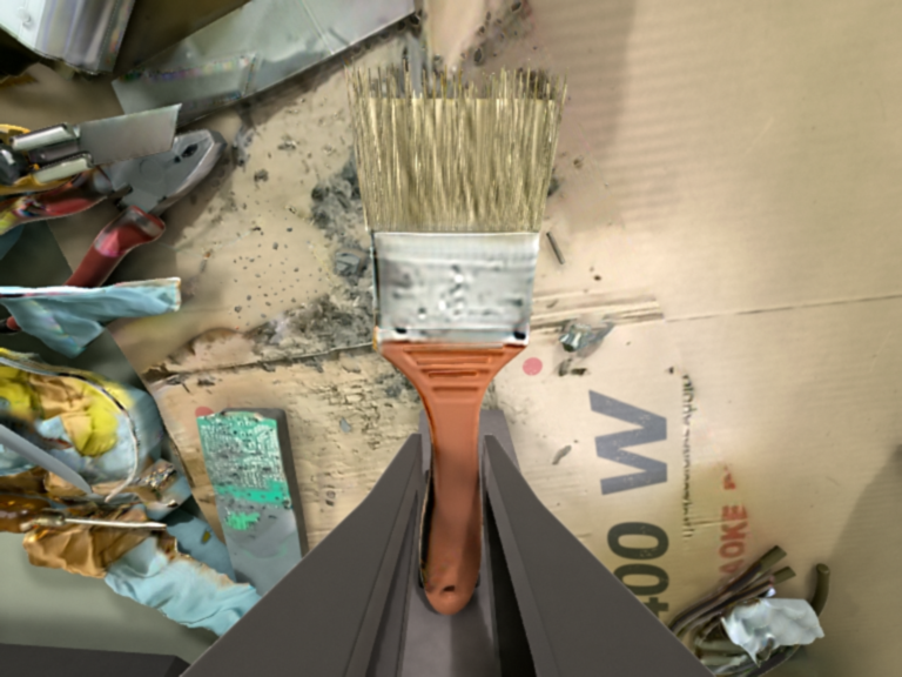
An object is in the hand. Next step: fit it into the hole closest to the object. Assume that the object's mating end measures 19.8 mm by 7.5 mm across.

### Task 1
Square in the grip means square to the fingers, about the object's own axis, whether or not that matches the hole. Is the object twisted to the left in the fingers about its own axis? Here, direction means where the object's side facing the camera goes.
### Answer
no

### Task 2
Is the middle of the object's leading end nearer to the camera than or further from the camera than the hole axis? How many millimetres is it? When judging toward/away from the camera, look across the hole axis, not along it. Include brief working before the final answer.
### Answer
Leading end at (449, 606), hole at (449, 574)
Gap along the axis ≈ 0.2 mm
Pushed straight in, it lands at (449, 606)
Its miss has a component of 32.7 px nearer to the camera
Scale that way ≈ 2.76 px/mm
Offset = 32.7 / 2.76 = 11.8 mm
Answer: 11.8 mm nearer

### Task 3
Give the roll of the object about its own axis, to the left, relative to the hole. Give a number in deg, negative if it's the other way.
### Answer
-5

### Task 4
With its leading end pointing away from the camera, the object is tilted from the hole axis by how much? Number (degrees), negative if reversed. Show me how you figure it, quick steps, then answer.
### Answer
Leading end at (449, 606)
50 mm back along its center line: (450, 489)
If it were straight, that would be at (451, 492)
The difference has a component of 2.5 px further from the camera
At about 2.49 px/mm, that's 2.5 / 2.49 = 1.0 mm
Its rear end leans asin(1.0 / 50) = 1° that way, so its leading end points nearer to the camera
Answer: -1
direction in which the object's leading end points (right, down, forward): [-0.01, 0.94, 0.33]
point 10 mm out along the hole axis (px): (449, 554)
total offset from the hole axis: 11.8 mm
